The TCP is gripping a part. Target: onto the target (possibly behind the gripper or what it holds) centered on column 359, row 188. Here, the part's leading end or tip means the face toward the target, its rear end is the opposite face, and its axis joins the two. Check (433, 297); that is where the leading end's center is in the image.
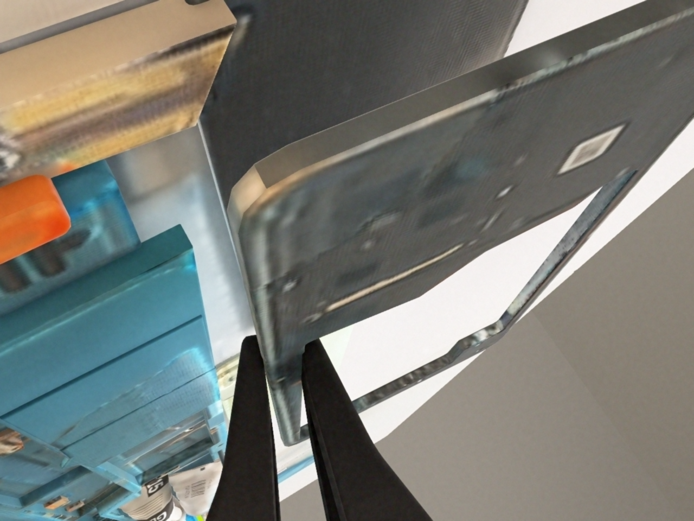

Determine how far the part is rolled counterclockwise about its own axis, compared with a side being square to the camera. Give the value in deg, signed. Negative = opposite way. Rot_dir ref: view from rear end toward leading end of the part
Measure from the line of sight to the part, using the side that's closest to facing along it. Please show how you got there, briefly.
Across its leading end, its midline runs from (265, 376) to (580, 227)
Square to the camera, that would run from (278, 387) to (595, 202)
So it's rolled about 20° clockwise
So: -20
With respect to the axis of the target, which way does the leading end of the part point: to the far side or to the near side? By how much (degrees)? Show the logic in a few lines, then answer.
If it were straight, the part would be seen about 80° from end-on
It's seen about 76° from end-on
Its rear end leans 80 - 76 = 4° to the near side, so its leading end points to the far side
So: far side, 4°
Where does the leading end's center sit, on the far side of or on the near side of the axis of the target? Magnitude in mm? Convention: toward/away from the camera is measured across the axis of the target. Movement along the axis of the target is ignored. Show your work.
Leading end at (433, 297), target at (359, 188)
Gap along the axis ≈ 33.5 mm
Pushed straight on, it lands at (357, 184)
Its miss has a component of 4.3 px to the near side
Scale that way ≈ 1.5 px/mm
Offset = 4.3 / 1.5 = 2.9 mm
So: near side, 2.9 mm
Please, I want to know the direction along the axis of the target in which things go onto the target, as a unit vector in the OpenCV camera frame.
[-0.51, -0.81, 0.29]
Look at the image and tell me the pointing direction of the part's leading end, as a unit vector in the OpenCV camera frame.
[-0.45, -0.82, 0.35]
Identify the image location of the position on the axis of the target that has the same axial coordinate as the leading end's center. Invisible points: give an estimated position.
(433, 299)
